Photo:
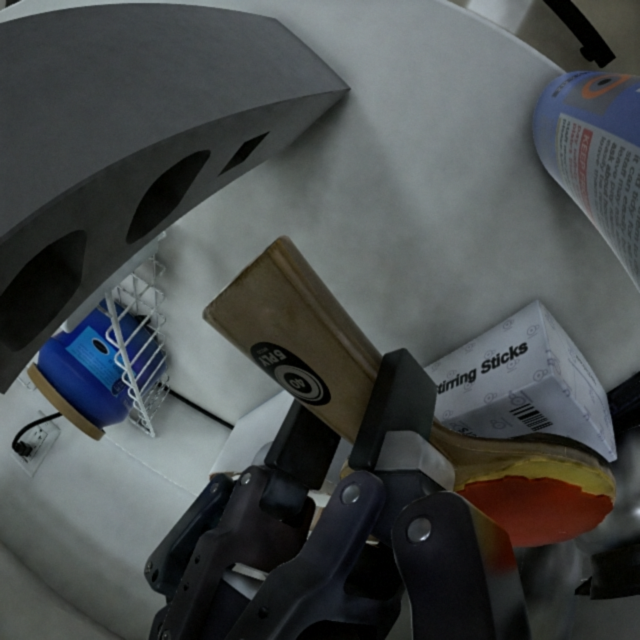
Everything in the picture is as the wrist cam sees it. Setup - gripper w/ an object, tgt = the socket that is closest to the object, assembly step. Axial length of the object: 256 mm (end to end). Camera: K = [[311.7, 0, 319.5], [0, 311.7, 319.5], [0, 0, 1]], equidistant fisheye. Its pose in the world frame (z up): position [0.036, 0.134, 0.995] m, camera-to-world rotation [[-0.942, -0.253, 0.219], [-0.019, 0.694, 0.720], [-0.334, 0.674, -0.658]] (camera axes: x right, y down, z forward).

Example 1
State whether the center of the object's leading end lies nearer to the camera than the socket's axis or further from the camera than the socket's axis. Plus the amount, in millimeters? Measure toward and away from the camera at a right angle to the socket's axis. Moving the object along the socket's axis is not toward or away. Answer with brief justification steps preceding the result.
Leading end at x=237, y=273, socket at x=165, y=198
Gap along the axis ≈ 28.7 mm
Pushed straight in, it lands at x=164, y=200
Its miss has a component of 0.4 px further from the camera
Scale that way ≈ 0.95 px/mm
Offset = 0.4 / 0.95 = 0.4 mm
Final answer: Further, 0.4 mm

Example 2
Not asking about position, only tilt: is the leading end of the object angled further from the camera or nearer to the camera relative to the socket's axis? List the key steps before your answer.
Leading end at x=237, y=273
50 mm back along its center line: x=350, y=392
If it were straight, that would be at x=353, y=385
The difference has a component of 3.2 px nearer to the camera
At about 1.71 px/mm, that's 3.2 / 1.71 = 1.9 mm
Its tail end leans asin(1.9 / 50) = 2° that way, so its leading end points further from the camera
Final answer: Further

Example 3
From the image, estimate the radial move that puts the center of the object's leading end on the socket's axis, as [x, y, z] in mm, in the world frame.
[-0.5, -0.5, -0.2]

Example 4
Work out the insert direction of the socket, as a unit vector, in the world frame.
[0.71, -0.70, 0.00]

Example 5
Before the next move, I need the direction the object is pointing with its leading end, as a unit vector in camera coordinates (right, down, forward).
[-0.64, -0.71, -0.31]

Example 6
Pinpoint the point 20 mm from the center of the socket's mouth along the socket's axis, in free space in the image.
x=216, y=249
